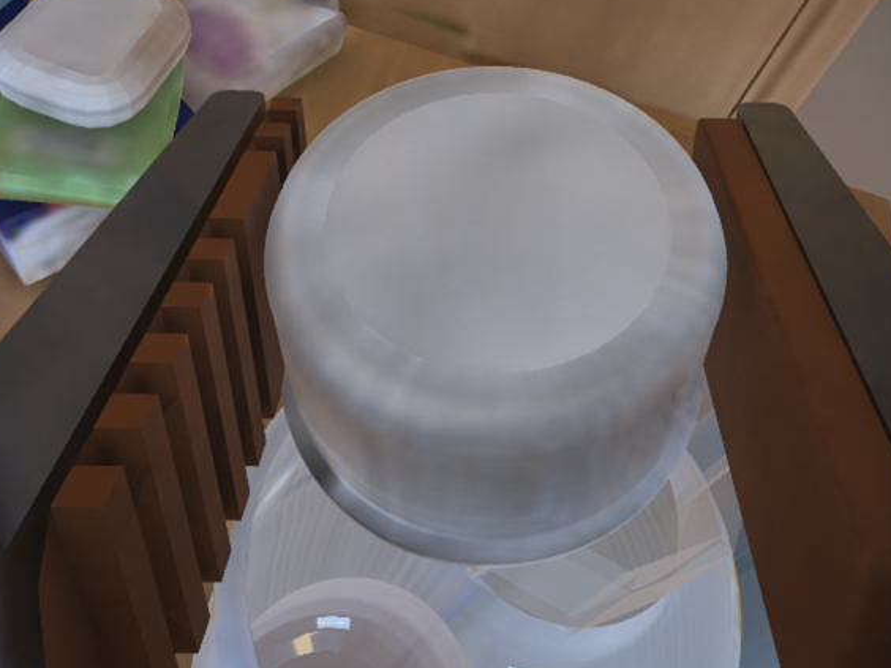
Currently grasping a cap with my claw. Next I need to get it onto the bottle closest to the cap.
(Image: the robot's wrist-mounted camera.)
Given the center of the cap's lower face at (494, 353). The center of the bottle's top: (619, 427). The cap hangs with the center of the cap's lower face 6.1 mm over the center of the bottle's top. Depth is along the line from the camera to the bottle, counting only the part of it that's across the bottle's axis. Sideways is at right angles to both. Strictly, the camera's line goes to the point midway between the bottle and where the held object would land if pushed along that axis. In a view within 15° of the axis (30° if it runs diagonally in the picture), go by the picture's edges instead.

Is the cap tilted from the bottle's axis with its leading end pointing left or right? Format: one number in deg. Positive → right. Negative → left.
12
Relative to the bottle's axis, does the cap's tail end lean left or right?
Left
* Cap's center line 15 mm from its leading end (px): (498, 234)
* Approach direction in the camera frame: [-0.29, 0.62, 0.73]
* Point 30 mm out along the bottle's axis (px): (814, 216)
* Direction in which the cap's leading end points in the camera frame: [-0.05, 0.65, 0.76]
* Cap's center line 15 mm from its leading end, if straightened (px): (558, 241)
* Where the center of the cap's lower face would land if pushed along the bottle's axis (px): (473, 388)
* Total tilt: 14°
